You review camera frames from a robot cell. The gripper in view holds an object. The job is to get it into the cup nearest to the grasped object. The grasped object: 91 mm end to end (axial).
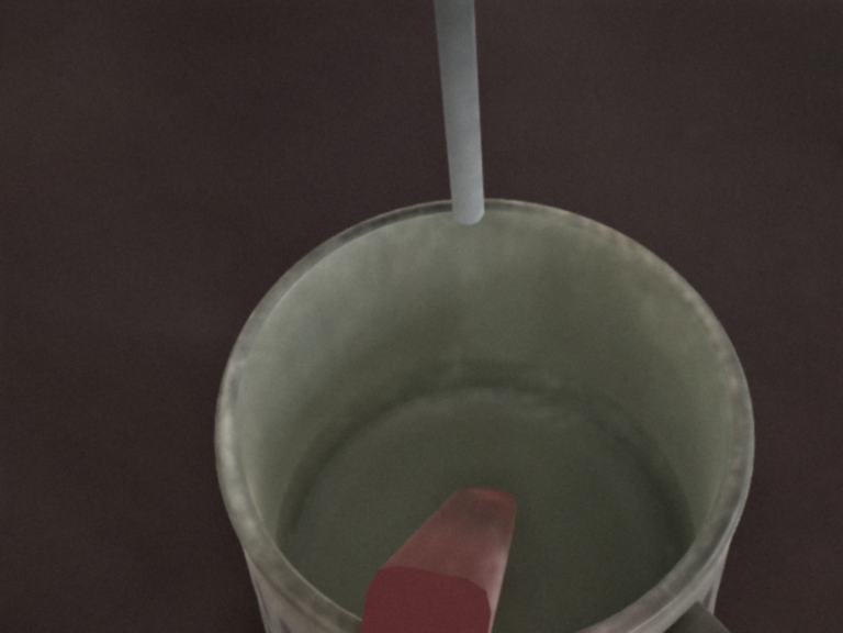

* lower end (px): (468, 214)
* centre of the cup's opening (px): (479, 395)
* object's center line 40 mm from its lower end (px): (457, 58)
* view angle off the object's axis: 40°
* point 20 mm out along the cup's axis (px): (478, 334)
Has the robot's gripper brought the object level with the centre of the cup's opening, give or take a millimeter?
no
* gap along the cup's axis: 4.4 mm
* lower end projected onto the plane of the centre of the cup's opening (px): (469, 228)
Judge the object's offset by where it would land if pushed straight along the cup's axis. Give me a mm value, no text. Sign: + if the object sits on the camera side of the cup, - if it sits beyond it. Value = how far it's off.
-39.4
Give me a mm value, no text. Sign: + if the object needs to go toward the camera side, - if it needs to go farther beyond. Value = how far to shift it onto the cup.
39.4
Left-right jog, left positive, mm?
-1.4 mm
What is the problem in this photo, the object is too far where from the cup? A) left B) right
A
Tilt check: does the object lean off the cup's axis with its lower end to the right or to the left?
right
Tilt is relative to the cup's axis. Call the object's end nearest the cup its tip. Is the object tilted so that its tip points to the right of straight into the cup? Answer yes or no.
yes
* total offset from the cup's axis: 39.4 mm
